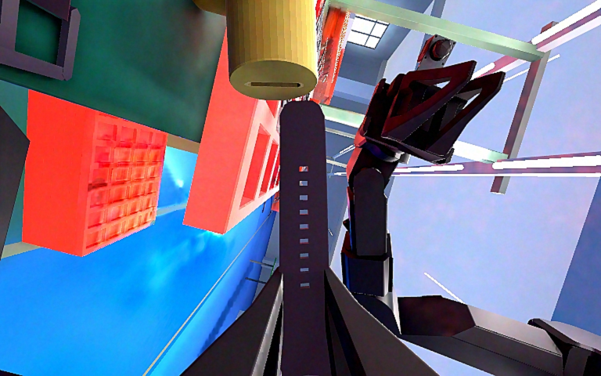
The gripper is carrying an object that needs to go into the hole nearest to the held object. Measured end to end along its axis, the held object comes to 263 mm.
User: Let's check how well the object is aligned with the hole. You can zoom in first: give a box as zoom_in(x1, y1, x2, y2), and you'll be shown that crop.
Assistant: zoom_in(170, 60, 380, 270)
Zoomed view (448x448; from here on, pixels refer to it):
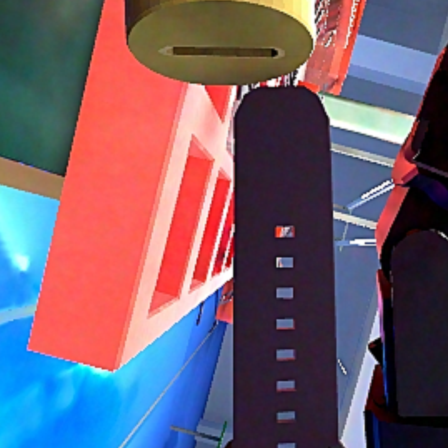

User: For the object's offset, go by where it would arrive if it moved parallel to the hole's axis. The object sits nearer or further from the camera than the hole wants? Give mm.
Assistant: Further, 4.7 mm.

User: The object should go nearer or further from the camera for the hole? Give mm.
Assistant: Nearer, 4.7 mm.

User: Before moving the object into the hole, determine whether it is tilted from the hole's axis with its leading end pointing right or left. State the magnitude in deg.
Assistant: 0 degrees

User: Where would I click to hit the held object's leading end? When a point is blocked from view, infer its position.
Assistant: (281, 87)

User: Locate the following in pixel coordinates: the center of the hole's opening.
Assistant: (223, 51)

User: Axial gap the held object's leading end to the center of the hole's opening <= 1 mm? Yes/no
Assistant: no

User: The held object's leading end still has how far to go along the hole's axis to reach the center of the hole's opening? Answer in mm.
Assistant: 5.6 mm

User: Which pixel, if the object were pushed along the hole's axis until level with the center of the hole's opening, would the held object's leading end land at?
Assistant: (280, 60)

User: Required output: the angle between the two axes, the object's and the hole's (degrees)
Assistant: 2 degrees
